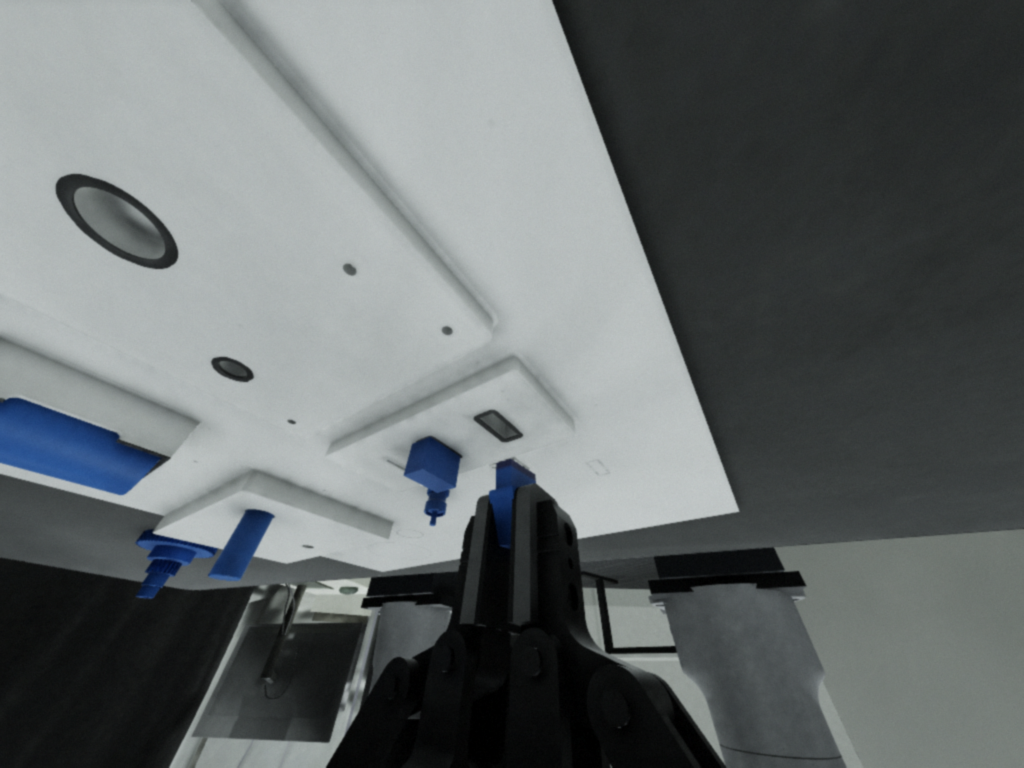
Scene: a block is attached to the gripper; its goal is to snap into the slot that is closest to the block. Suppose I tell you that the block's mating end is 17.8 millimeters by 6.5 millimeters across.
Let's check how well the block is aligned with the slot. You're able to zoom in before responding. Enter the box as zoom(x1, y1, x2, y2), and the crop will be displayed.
zoom(430, 360, 580, 510)
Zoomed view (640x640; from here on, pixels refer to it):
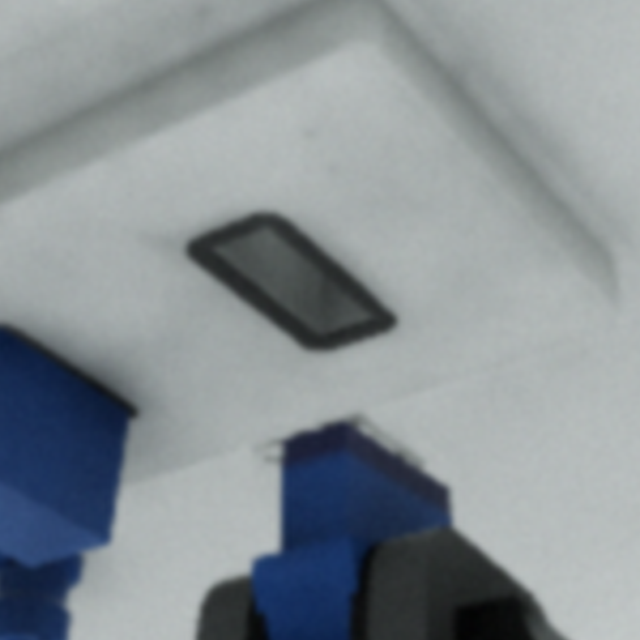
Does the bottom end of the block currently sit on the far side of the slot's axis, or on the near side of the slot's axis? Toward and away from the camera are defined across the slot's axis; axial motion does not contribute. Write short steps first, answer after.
Leading end at [369, 465], slot at [295, 286]
Gap along the axis ≈ 21.4 mm
Pushed straight in, it lands at [371, 265]
Its miss has a component of 24.0 px to the near side
Scale that way ≈ 5.79 px/mm
Offset = 24.0 / 5.79 = 4.1 mm
=> Near side
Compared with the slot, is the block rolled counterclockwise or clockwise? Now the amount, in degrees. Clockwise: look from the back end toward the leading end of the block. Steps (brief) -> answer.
Across its leading end, its midline runs from [338, 473] to [400, 456]
Matched to the slot, that would run from [339, 473] to [400, 456]
So it's rolled about 1° clockwise
=> Clockwise, 1 degree
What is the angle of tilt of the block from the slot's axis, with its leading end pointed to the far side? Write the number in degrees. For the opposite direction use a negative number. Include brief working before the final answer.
If it were straight, the block would be seen about 63° from end-on
It's seen about 67° from end-on
Its back end leans 67 - 63 = 4° to the far side, so its leading end points to the near side
=> -4
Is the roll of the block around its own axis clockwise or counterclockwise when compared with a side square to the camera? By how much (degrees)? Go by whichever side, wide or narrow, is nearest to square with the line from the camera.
Counterclockwise, 32 degrees
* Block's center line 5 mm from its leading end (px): [370, 520]
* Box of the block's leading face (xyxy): [281, 420, 450, 504]
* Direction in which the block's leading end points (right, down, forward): [-0.01, -0.79, 0.61]
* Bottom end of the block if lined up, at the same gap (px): [283, 484]
